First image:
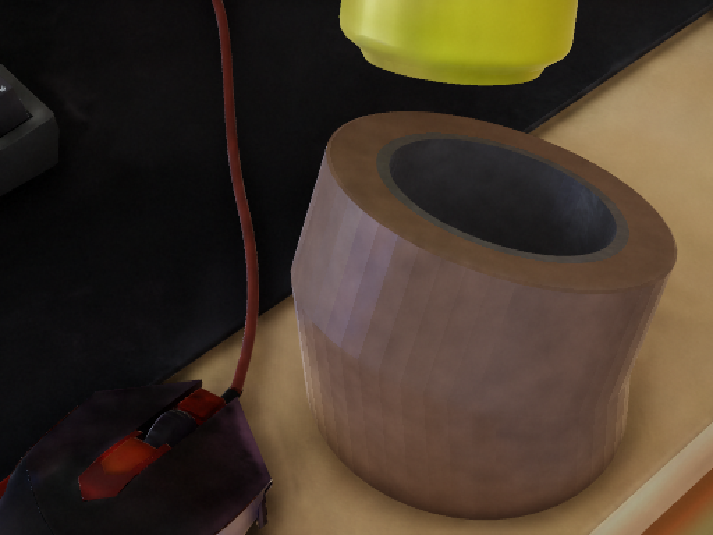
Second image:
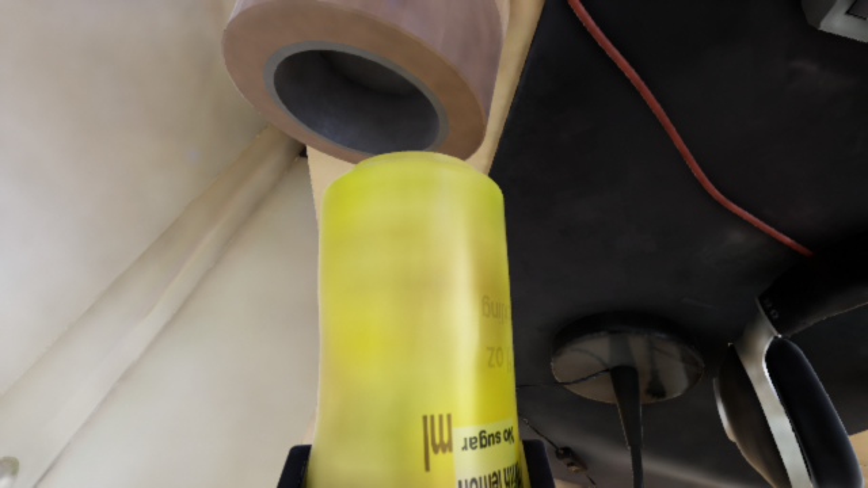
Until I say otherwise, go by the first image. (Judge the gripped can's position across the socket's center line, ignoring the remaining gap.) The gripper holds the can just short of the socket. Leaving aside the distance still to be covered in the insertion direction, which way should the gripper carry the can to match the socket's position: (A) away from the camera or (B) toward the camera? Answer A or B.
B
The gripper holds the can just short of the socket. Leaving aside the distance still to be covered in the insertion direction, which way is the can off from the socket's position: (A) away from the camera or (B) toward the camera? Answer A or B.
A
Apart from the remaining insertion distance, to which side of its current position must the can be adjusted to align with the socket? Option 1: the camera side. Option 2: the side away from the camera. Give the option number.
1
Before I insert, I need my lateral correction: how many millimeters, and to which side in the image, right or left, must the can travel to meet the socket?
25.8 mm, right
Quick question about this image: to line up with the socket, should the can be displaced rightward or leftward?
It should be displaced rightward.
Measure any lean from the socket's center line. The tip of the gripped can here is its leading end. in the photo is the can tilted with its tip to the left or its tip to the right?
right
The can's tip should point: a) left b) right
a
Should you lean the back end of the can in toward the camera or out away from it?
toward
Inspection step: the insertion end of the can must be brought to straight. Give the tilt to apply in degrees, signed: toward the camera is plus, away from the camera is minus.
-7°
